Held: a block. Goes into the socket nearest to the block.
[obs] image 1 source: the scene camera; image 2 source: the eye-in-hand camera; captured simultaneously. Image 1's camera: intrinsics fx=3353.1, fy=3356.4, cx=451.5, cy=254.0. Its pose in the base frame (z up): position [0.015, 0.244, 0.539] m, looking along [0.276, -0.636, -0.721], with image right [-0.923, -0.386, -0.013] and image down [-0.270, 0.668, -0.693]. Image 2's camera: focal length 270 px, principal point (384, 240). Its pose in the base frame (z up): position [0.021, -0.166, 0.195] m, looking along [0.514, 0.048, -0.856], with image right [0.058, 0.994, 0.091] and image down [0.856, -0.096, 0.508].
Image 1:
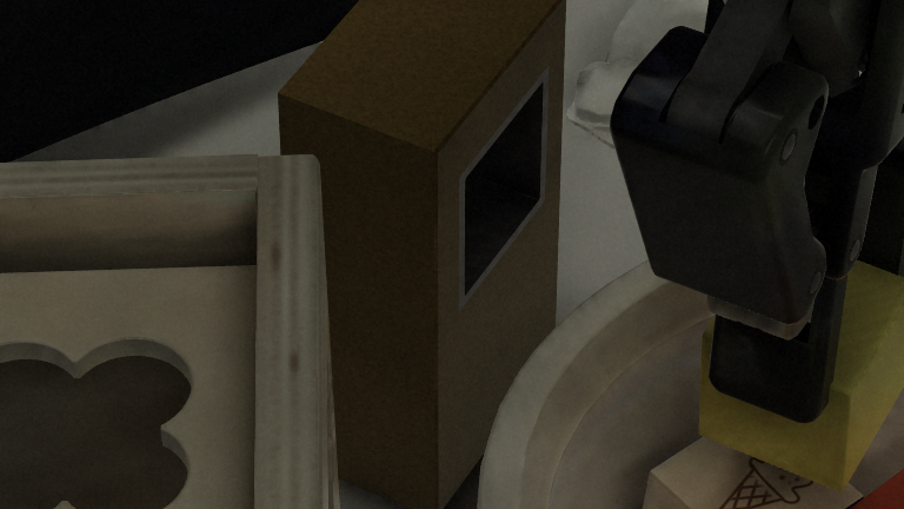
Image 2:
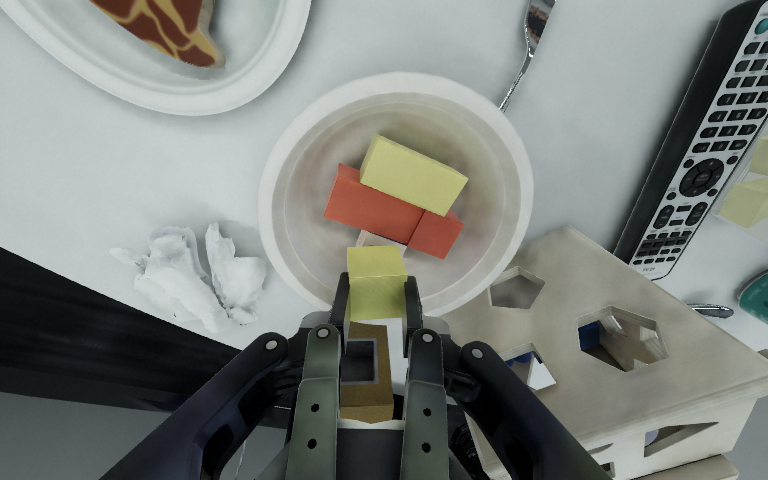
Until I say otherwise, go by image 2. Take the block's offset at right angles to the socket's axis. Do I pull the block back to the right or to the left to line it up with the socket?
left

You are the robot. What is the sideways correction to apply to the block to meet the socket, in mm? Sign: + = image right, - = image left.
-13.9 mm

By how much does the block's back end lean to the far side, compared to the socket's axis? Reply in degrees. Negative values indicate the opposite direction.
0

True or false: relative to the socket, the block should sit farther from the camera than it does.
True

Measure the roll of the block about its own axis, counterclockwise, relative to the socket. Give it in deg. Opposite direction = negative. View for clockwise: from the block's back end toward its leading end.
5

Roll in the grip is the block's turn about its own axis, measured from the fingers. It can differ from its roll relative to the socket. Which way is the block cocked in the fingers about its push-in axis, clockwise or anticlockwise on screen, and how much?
anticlockwise, 10°

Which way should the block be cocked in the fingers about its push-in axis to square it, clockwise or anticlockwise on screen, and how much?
clockwise, 10°

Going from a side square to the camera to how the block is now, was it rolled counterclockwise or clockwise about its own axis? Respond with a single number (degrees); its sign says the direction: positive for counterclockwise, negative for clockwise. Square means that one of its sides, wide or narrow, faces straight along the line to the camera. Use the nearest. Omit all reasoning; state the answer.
9

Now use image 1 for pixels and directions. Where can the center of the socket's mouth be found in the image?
(503, 189)

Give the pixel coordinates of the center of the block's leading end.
(733, 330)

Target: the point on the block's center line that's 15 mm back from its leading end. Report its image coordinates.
(806, 359)

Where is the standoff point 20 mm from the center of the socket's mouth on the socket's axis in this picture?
(594, 223)

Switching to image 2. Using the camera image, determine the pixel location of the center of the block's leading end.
(373, 301)

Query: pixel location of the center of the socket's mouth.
(351, 359)

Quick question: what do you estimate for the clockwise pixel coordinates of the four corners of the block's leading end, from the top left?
(347, 286), (393, 283), (403, 317), (350, 321)

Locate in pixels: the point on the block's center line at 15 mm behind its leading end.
(374, 281)

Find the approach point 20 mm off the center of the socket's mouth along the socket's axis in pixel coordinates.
(351, 340)

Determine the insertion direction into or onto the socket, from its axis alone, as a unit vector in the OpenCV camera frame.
[-0.05, 0.86, 0.51]

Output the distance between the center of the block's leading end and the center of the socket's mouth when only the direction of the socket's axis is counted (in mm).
56.6

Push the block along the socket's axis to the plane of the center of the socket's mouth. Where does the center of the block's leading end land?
(371, 360)

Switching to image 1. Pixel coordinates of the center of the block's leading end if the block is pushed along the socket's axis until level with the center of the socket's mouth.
(469, 228)

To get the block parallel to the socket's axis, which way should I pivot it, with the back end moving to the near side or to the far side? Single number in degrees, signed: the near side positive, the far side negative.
0

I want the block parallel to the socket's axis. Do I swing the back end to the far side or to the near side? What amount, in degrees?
0 deg
